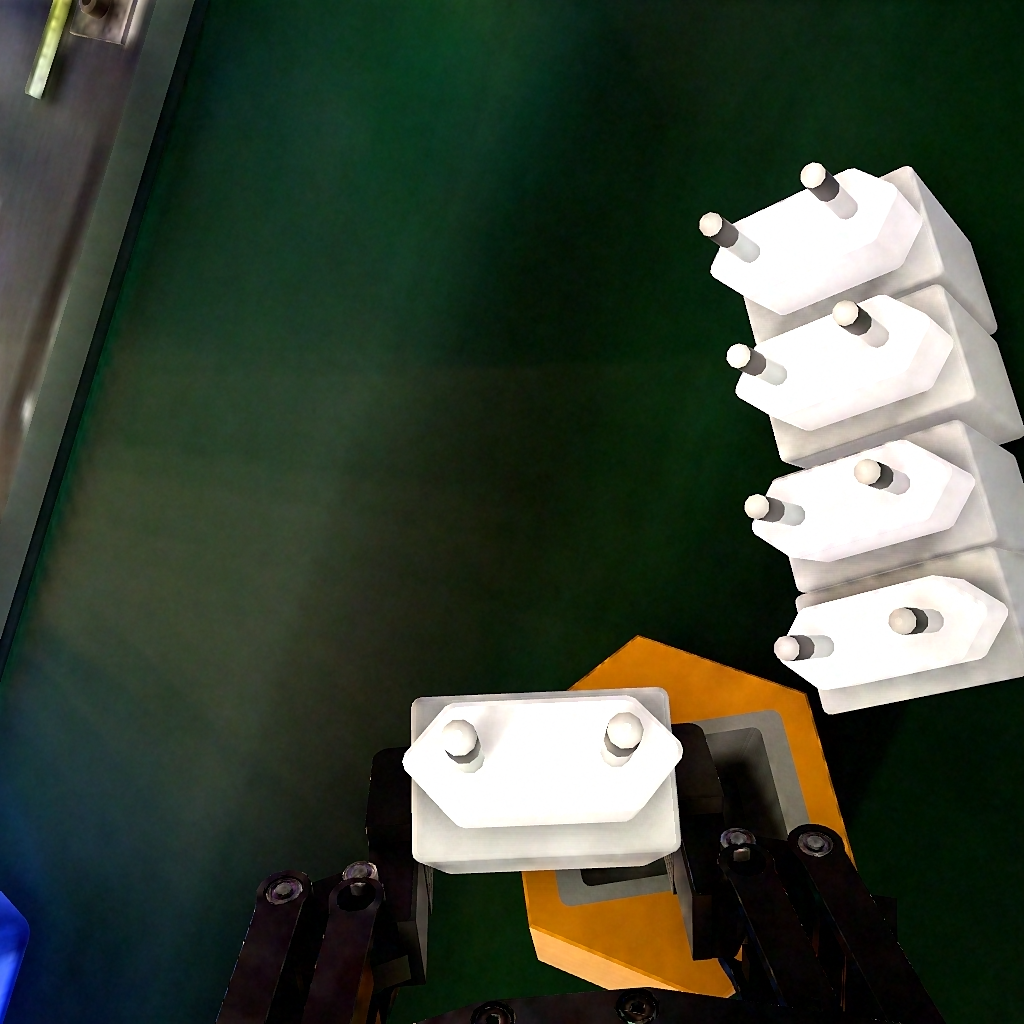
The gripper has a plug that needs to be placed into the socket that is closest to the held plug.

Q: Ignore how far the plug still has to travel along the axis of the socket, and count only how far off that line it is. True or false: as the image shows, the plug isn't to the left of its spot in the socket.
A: False

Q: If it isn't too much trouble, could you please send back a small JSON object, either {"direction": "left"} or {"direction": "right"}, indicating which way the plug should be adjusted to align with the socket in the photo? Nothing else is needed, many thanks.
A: {"direction": "right"}

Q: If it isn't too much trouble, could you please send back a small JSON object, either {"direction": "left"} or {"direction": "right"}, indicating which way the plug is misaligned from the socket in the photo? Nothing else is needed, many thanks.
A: {"direction": "left"}

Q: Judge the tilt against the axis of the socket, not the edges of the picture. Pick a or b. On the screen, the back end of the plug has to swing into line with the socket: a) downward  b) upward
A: b

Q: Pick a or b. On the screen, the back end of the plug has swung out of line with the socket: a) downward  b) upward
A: a

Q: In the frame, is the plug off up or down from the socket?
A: down

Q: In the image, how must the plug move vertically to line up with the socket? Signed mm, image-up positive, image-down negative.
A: +0.9 mm

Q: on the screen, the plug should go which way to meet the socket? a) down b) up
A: b

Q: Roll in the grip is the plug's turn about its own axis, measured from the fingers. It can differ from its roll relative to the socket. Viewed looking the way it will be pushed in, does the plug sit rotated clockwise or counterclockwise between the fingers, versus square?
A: clockwise

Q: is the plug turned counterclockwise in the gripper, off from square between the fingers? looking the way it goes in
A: no

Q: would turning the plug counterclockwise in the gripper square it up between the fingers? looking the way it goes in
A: yes

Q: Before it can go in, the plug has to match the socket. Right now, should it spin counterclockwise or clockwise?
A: counterclockwise
